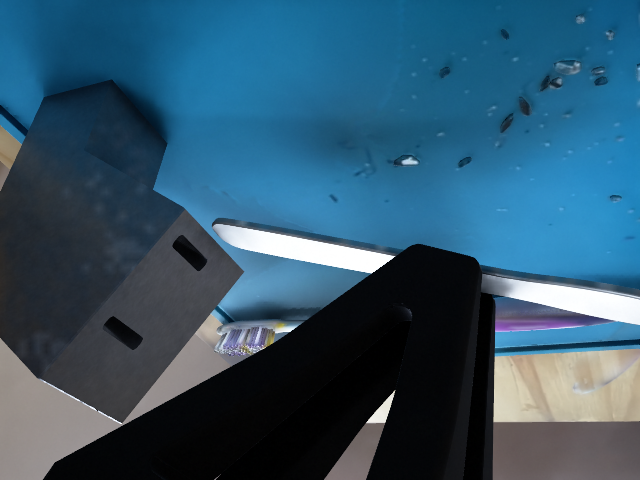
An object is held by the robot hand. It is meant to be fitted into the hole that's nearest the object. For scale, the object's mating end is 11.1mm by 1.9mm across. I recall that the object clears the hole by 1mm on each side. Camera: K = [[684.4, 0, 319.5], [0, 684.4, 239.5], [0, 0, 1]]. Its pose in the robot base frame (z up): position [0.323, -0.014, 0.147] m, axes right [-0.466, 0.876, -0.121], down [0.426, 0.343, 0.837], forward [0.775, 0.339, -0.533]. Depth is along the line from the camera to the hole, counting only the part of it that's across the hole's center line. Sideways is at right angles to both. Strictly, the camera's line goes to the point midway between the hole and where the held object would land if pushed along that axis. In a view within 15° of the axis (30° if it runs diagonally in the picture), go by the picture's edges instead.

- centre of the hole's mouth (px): (190, 253)
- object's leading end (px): (216, 230)
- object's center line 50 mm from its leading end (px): (387, 261)
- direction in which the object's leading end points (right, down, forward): [-0.79, -0.14, 0.59]
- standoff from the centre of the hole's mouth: 0.0035 m
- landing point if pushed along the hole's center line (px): (207, 225)
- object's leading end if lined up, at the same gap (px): (198, 258)
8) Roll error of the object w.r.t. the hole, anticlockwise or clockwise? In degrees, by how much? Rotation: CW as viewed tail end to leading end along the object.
clockwise, 3.5°
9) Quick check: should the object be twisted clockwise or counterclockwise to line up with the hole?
counterclockwise
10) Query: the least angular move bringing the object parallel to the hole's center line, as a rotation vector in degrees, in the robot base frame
[7, 12, -3]
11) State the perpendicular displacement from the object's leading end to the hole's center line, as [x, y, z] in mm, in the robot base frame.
[4.4, -1.6, 6.8]
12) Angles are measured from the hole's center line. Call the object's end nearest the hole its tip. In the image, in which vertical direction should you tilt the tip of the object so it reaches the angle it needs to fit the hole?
Up
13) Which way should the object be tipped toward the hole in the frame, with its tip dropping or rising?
rising
